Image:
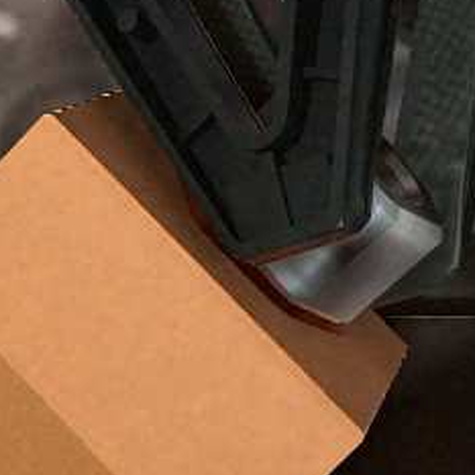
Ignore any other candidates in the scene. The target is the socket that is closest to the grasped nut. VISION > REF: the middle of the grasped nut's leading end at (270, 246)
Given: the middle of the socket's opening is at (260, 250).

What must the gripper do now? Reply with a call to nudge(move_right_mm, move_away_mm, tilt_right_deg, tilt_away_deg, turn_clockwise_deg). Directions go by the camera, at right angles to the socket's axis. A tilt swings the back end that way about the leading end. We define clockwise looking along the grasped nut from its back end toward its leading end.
nudge(-0.4, 0.1, -3, 1, 0)
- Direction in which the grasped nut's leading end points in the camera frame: [-0.70, 0.67, 0.23]
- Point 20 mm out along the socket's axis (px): (387, 123)
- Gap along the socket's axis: 1 mm
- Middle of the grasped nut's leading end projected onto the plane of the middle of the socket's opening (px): (262, 253)
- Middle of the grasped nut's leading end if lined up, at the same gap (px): (267, 243)
